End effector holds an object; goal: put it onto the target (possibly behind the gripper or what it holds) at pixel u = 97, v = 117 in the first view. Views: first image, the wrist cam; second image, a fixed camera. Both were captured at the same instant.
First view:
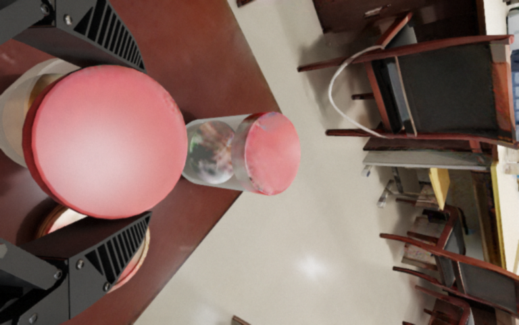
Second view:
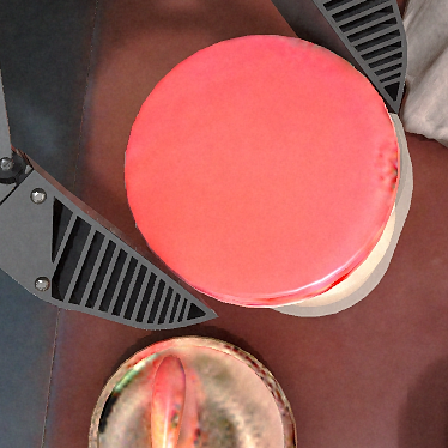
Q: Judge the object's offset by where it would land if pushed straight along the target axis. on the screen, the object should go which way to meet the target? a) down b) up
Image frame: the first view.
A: b
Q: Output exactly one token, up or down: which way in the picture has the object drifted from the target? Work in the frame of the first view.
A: down
